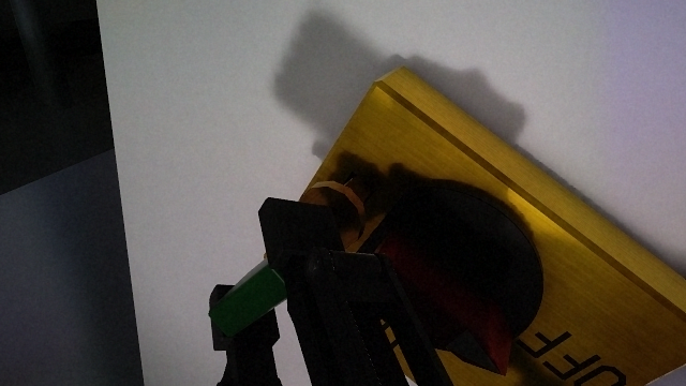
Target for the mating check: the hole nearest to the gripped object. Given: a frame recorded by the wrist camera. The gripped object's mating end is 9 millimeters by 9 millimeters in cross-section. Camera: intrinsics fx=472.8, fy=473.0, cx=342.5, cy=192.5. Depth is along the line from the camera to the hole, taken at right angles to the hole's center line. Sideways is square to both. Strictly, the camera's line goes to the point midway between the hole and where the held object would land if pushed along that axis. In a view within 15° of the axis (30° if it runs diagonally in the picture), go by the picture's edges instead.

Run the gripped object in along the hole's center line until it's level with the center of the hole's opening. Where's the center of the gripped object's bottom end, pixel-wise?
[360, 185]
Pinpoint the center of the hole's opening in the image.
[356, 190]
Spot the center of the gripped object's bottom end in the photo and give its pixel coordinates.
[358, 187]
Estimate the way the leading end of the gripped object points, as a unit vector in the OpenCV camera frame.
[0.41, -0.41, 0.81]
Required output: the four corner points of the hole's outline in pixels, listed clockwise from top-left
[352, 173], [373, 190], [360, 207], [339, 191]
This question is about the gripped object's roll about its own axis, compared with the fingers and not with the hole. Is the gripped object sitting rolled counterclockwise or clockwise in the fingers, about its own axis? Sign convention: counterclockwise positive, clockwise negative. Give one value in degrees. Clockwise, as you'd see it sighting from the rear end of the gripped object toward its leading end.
-12
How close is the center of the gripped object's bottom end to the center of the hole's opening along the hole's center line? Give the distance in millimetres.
1.8 mm
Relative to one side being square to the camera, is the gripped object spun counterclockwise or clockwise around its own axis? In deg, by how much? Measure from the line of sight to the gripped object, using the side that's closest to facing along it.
6° clockwise
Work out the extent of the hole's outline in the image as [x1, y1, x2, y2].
[339, 173, 373, 207]
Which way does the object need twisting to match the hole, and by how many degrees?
Counterclockwise, 13°
